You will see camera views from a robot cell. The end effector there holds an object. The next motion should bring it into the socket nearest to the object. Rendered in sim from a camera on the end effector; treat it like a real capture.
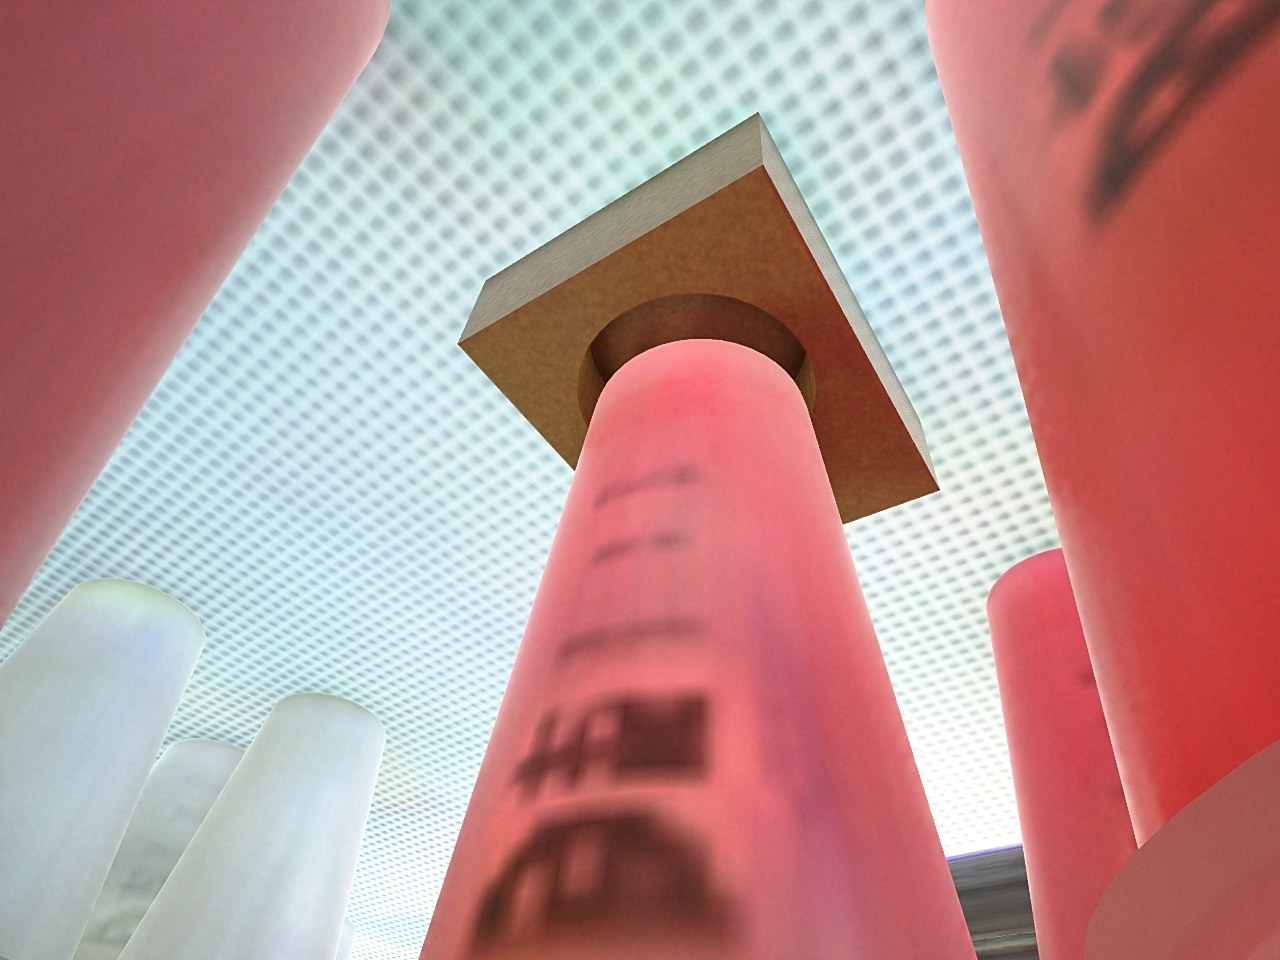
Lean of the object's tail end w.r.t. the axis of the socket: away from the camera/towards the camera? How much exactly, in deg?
Towards, 1°
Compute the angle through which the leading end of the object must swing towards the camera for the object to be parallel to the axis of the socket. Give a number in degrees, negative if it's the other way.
1
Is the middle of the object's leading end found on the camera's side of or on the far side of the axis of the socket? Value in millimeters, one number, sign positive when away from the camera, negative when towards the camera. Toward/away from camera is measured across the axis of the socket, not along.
6
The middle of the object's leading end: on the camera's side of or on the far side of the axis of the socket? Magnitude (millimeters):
Far side, 6 mm
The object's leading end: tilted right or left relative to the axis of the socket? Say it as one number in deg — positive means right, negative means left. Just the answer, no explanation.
-1
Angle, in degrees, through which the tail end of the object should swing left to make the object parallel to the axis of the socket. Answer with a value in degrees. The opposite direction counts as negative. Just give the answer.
1
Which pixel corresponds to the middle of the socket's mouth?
(694, 398)
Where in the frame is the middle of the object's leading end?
(699, 425)
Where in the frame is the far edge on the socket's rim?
(691, 484)
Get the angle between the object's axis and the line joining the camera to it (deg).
38°
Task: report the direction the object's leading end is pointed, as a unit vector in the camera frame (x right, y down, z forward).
[0.06, -0.67, 0.74]
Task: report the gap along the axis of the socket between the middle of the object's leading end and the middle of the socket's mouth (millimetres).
3 mm
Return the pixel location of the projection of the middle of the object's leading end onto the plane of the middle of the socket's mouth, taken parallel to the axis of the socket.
(700, 418)
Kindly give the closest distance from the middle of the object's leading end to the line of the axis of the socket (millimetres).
6 mm
